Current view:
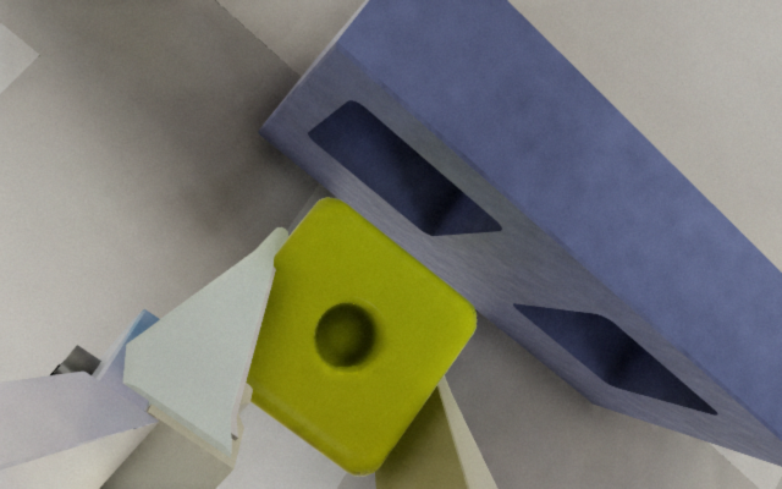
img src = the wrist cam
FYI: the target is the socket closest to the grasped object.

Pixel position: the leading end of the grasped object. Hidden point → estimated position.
[389, 257]
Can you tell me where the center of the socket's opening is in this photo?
[397, 178]
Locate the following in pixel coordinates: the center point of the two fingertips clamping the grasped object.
[329, 320]
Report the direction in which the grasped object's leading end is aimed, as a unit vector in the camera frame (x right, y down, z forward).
[0.59, -0.78, 0.19]
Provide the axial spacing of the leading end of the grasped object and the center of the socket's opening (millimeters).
14 mm
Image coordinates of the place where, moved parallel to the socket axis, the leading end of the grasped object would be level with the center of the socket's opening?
[429, 200]
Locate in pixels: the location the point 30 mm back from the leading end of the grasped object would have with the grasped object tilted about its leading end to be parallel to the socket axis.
[295, 390]
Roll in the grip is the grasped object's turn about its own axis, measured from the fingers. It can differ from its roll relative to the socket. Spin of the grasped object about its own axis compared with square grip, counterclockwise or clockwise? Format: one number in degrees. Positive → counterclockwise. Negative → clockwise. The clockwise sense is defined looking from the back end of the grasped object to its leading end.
8
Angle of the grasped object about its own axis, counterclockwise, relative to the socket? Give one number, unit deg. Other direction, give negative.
8
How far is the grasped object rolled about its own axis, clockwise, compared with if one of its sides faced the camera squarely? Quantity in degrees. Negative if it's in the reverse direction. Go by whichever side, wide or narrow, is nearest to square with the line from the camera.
8
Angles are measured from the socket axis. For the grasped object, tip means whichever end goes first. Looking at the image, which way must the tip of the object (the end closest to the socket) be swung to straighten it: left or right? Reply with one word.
left
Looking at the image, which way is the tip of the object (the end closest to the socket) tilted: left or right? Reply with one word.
right
